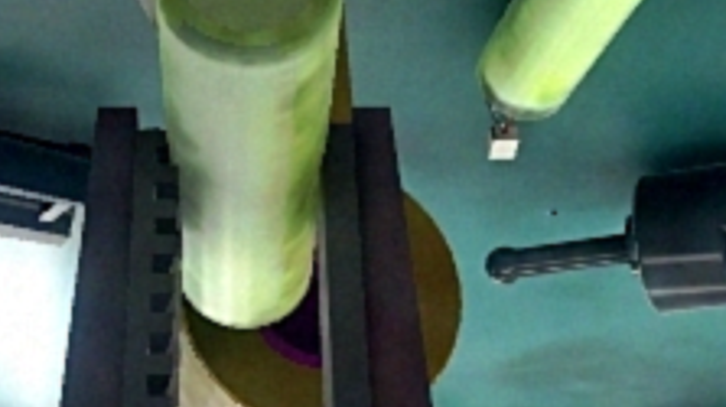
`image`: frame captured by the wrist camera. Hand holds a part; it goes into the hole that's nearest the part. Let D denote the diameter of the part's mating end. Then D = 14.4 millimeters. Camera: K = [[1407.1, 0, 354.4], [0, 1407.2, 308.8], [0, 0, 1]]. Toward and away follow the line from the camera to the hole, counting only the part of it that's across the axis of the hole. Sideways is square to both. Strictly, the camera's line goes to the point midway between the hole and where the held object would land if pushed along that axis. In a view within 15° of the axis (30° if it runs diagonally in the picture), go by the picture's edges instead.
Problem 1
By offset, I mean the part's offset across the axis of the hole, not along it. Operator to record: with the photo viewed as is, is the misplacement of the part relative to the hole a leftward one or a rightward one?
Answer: Leftward

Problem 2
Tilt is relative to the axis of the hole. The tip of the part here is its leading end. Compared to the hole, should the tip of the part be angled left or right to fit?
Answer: Left.

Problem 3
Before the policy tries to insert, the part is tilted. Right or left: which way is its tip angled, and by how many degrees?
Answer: Right, 9 degrees

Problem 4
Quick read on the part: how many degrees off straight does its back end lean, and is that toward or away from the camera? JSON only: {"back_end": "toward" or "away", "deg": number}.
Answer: {"back_end": "away", "deg": 5}

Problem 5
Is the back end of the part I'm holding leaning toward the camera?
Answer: No.
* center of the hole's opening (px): (324, 291)
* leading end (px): (245, 271)
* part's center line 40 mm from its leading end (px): (248, 62)
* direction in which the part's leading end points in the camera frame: [-0.08, 0.42, 0.91]
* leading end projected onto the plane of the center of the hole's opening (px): (240, 283)
